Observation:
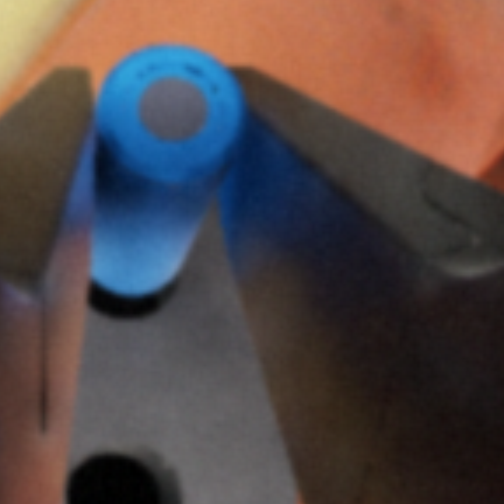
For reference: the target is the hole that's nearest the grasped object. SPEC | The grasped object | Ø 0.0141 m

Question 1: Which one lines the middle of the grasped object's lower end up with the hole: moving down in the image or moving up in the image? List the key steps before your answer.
Leading end at (131, 247), hole at (125, 267)
Gap along the axis ≈ 0.2 mm
Pushed straight in, it lands at (131, 248)
Its miss has a component of 19.4 px up in the image
Scale that way ≈ 6.88 px/mm
Offset = 19.4 / 6.88 = 2.8 mm
Answer: down

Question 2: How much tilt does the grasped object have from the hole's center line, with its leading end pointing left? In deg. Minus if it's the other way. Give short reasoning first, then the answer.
Leading end at (131, 247)
50 mm back along its center line: (173, 107)
If it were straight, that would be at (170, 108)
The difference has a component of 2.8 px right
At about 10.82 px/mm, that's 2.8 / 10.82 = 0.3 mm
Its tail end leans asin(0.3 / 50) = 0° that way
Answer: 0

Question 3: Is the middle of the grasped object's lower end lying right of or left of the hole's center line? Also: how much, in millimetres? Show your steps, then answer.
Leading end at (131, 247), hole at (125, 267)
Gap along the axis ≈ 0.2 mm
Pushed straight in, it lands at (131, 248)
Its miss has a component of 6.2 px right
Scale that way ≈ 7.28 px/mm
Offset = 6.2 / 7.28 = 0.9 mm
Answer: right, 0.9 mm
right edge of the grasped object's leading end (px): (183, 248)
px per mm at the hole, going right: 7.3
